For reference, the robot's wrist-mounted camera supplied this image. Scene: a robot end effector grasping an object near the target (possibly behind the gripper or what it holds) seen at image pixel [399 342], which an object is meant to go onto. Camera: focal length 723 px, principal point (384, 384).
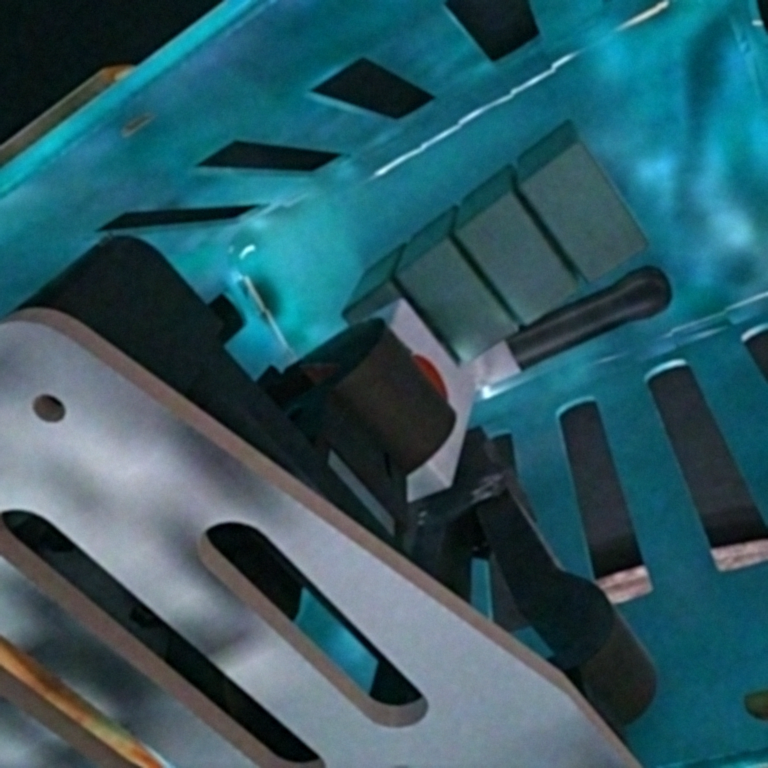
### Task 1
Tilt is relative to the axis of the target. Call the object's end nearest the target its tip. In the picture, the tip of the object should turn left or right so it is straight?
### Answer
left
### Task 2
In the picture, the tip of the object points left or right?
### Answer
right
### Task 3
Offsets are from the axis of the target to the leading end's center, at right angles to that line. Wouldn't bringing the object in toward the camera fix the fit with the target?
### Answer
No
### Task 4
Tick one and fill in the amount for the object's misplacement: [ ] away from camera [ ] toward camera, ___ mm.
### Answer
Toward camera, 4.2 mm
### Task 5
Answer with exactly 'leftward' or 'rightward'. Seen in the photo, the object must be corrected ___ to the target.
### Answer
leftward
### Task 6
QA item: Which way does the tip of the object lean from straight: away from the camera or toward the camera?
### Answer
The tip leans 10° toward the camera.
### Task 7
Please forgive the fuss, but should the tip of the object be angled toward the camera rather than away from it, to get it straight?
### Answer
No
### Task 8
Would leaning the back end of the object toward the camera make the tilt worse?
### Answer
No
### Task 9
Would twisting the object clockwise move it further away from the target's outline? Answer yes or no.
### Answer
Yes
